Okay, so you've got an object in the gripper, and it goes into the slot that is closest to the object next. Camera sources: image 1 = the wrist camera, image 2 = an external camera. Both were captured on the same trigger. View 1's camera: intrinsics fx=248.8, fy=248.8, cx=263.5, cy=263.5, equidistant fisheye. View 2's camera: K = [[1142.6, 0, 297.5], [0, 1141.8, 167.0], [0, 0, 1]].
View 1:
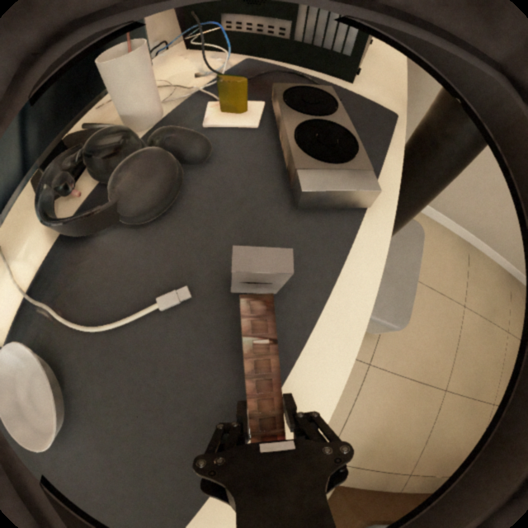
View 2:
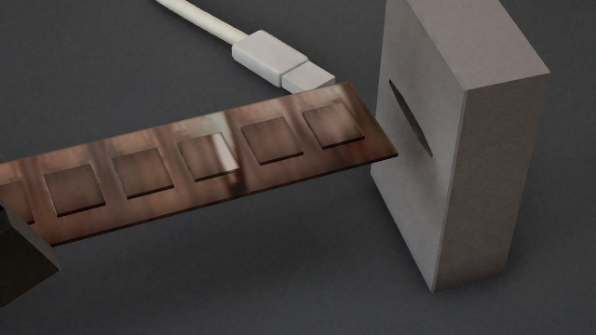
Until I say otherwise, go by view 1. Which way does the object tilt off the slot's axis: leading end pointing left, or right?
left

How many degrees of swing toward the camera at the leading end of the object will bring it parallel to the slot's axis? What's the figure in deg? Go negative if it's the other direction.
1

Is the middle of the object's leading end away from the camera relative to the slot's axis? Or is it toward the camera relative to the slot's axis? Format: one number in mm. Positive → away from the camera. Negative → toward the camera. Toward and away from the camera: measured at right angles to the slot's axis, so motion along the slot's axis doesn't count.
-3

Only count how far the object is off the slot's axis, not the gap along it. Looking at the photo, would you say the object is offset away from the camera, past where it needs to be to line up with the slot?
No

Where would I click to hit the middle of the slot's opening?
[256, 283]

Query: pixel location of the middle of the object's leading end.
[256, 293]

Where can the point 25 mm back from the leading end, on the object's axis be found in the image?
[258, 324]

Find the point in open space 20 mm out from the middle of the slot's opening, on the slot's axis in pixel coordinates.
[256, 306]

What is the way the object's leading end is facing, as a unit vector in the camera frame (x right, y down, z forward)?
[-0.08, -0.94, 0.34]

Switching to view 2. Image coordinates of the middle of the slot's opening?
[410, 117]

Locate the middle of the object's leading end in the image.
[373, 117]

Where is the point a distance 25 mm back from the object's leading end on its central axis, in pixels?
[278, 140]

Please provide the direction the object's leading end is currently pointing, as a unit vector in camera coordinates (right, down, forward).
[0.92, -0.24, 0.30]

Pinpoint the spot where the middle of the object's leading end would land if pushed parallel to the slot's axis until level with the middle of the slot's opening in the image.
[410, 109]

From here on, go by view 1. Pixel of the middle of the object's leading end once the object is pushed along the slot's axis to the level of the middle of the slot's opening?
[256, 282]
